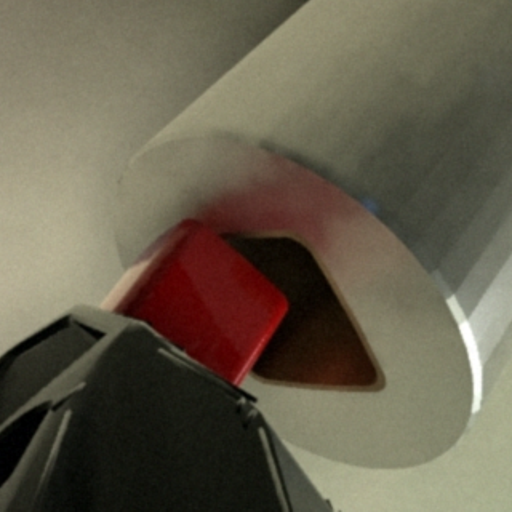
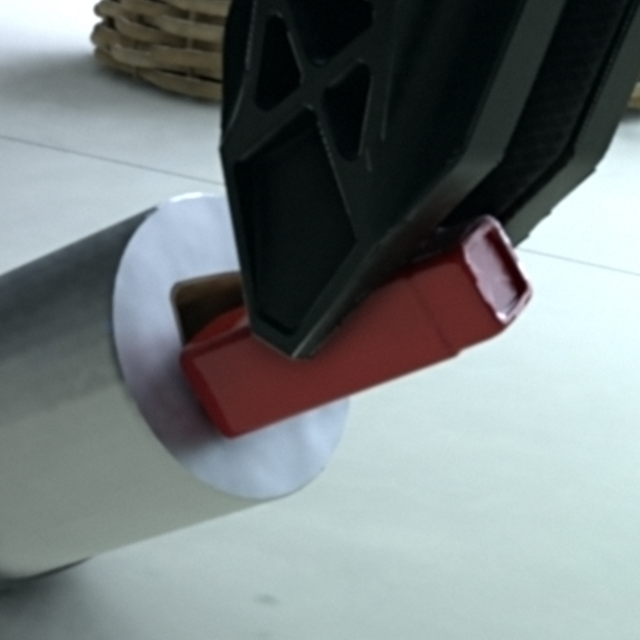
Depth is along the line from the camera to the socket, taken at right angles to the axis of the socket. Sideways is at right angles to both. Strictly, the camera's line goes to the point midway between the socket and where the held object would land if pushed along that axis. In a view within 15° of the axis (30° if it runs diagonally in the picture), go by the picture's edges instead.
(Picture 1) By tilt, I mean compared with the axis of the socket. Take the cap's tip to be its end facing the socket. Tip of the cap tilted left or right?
Left

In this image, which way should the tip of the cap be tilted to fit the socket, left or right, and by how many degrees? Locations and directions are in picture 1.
Right, 6 degrees

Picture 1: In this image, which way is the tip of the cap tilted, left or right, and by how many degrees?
Left, 6 degrees

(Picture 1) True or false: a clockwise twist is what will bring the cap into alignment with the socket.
True

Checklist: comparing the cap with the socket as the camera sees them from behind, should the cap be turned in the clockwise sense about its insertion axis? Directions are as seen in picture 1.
Yes

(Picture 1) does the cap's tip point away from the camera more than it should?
no

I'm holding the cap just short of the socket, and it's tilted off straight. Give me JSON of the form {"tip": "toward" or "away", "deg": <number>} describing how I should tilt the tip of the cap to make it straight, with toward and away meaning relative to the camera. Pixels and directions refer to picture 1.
{"tip": "away", "deg": 2}

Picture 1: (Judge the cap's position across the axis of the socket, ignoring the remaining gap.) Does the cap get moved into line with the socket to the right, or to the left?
right

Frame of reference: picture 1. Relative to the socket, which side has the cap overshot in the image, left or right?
Left

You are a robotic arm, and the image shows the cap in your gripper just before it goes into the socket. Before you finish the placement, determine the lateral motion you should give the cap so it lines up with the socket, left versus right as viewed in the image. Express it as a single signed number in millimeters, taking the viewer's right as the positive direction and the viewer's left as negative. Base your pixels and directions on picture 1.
+6 mm
